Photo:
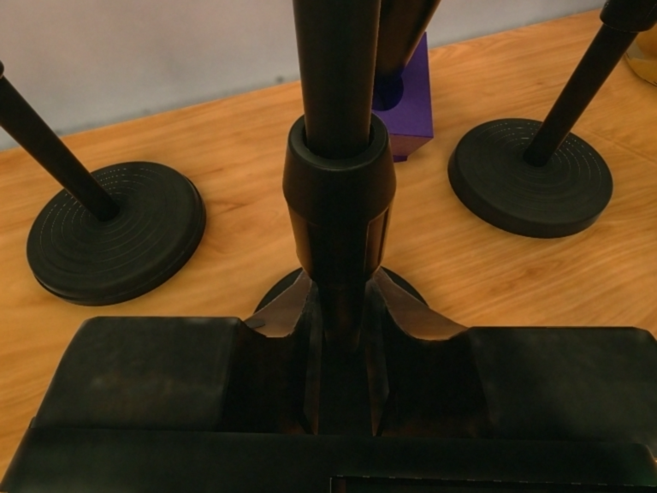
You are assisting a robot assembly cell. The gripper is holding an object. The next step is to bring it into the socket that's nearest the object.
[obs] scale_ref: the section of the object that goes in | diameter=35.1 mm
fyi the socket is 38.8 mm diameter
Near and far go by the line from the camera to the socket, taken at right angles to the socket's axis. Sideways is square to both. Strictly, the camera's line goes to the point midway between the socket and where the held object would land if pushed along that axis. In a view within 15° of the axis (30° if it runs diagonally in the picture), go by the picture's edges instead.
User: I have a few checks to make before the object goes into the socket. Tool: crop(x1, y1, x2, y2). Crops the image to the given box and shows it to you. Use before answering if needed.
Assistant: crop(300, 0, 470, 170)
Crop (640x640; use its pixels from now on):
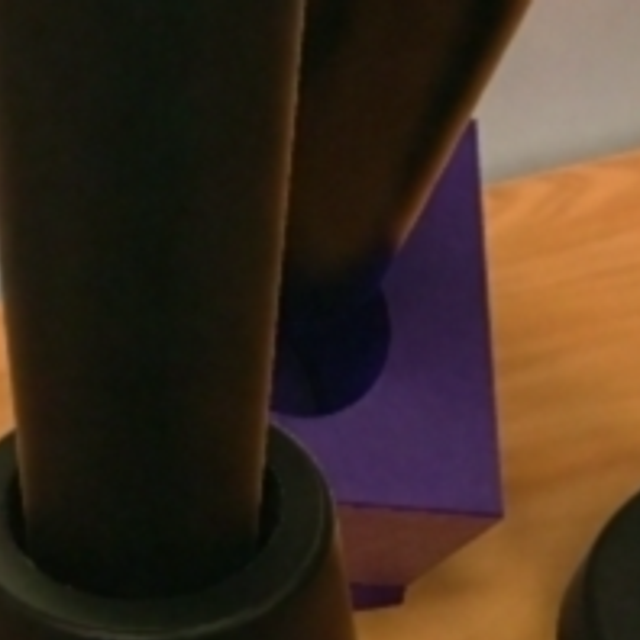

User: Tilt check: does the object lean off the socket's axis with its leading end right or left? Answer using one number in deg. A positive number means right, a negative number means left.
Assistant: +9

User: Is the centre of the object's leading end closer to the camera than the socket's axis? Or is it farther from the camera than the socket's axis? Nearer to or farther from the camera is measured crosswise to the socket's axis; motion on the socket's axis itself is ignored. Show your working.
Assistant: Leading end at [290, 235], socket at [291, 312]
Gap along the axis ≈ 8.7 mm
Pushed straight in, it lands at [270, 265]
Its miss has a component of 22.5 px farther from the camera
Scale that way ≈ 4.86 px/mm
Offset = 22.5 / 4.86 = 4.6 mm
=> farther

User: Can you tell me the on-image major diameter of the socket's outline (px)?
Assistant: 224

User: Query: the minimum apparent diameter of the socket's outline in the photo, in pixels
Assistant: 185

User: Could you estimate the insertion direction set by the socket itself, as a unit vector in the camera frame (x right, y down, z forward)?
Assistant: [-0.27, 0.09, 0.96]

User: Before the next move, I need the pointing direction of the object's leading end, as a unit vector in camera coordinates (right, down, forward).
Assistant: [-0.15, 0.18, 0.97]
